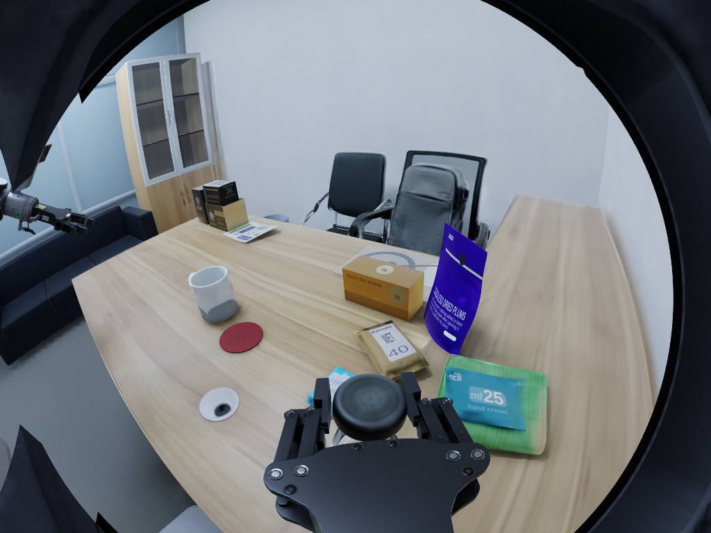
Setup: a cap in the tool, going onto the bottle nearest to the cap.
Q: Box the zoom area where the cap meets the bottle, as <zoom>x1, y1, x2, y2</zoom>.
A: <zoom>310, 350, 460, 500</zoom>
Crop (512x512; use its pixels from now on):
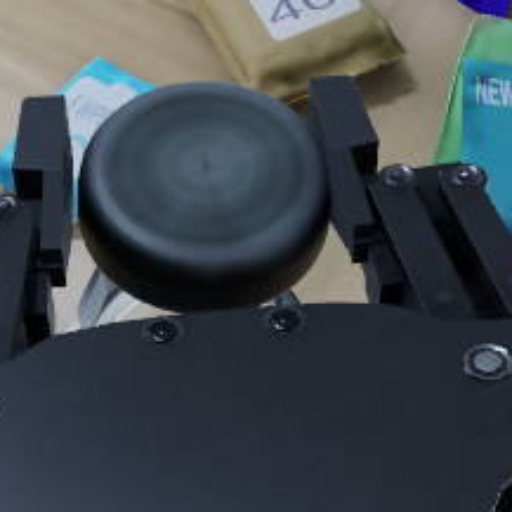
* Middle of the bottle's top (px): (180, 311)
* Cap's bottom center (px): (204, 211)
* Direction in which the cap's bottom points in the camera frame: [-0.01, 0.88, 0.48]
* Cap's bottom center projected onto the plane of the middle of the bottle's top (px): (207, 259)

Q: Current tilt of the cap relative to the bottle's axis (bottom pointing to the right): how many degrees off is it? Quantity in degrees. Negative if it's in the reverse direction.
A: -4

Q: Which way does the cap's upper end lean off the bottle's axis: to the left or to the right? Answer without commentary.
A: Right

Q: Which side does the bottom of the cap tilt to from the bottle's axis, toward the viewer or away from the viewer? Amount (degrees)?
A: 0°

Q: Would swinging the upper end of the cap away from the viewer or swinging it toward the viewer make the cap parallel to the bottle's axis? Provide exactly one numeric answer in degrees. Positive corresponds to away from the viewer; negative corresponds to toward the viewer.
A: 0

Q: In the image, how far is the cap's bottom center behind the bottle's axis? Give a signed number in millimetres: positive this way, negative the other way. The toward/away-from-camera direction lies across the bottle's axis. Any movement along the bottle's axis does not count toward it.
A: +10.3

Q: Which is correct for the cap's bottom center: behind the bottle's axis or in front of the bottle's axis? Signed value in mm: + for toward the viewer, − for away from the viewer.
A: -10.3
